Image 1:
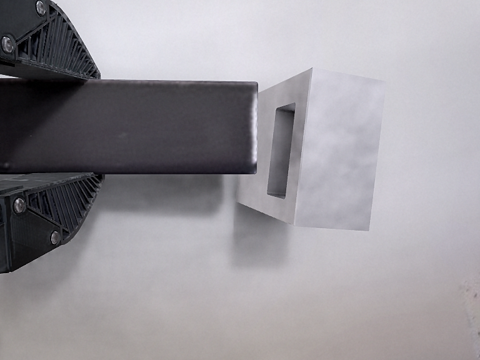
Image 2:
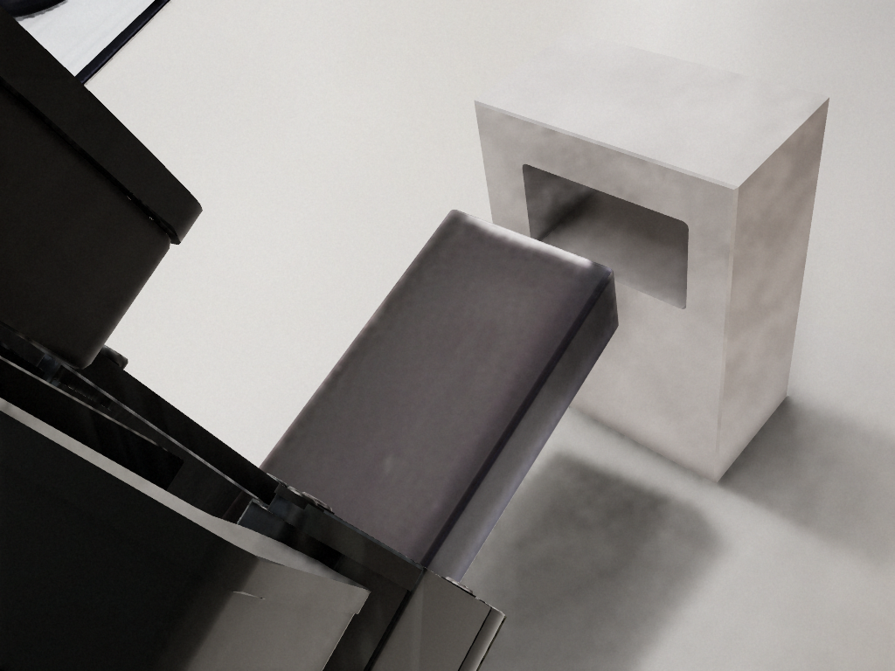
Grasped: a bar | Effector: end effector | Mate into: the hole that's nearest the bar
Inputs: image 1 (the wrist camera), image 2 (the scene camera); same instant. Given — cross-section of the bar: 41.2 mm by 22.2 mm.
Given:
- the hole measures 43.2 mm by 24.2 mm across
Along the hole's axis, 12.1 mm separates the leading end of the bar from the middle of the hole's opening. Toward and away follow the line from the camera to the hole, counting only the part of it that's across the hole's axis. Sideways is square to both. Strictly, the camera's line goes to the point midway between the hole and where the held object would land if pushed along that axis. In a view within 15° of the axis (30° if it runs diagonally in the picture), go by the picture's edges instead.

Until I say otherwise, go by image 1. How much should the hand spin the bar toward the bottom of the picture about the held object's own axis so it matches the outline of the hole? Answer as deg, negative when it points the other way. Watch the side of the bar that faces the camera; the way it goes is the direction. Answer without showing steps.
-6

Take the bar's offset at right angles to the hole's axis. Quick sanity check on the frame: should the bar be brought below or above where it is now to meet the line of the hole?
Below

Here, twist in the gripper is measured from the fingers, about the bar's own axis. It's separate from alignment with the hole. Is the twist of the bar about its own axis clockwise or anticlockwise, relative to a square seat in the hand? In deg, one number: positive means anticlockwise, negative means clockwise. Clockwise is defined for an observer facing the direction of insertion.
-1

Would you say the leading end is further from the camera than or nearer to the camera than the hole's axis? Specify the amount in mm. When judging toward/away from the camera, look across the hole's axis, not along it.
Further, 4.9 mm

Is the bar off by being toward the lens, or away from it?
Away from the lens, 4.9 mm.

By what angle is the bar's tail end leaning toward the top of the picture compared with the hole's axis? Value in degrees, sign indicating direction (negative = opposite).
-7

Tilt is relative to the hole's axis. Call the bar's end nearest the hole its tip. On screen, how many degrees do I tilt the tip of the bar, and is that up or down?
7°, down

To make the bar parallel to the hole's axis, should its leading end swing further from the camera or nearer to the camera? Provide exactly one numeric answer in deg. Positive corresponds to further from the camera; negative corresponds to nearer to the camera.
12

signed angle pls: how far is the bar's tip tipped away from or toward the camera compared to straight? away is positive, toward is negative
-12°
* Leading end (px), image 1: (255, 128)
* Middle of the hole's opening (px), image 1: (280, 151)
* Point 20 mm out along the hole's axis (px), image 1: (239, 146)
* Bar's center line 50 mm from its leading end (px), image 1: (147, 127)
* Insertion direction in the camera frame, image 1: [0.96, 0.09, 0.28]
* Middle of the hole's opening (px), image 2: (602, 235)
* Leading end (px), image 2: (536, 265)
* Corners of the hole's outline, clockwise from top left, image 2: (521, 162), (688, 223), (686, 311), (531, 245)
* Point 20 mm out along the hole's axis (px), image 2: (546, 286)
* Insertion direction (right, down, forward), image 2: [0.67, -0.59, 0.46]
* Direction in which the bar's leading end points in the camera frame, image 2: [0.54, -0.76, 0.36]
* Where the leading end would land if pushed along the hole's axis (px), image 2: (568, 236)
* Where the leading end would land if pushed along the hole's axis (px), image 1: (279, 131)
